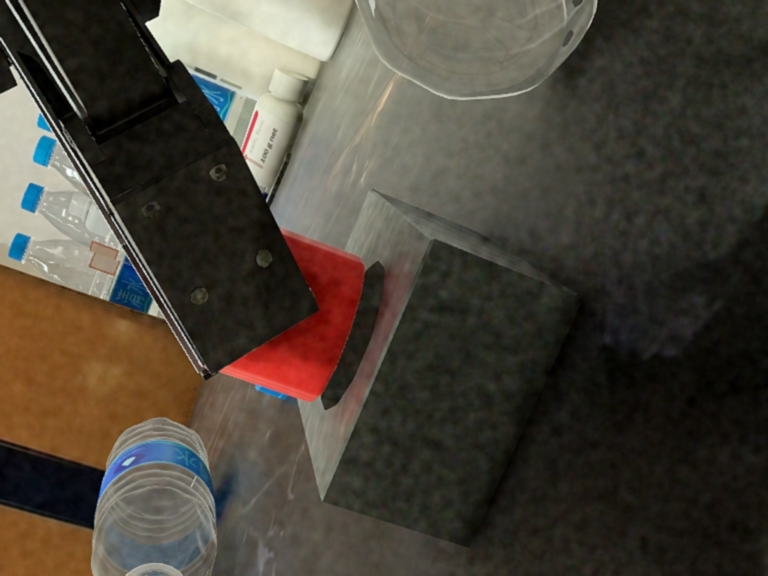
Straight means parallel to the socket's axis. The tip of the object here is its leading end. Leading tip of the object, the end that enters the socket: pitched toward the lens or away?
Toward the lens
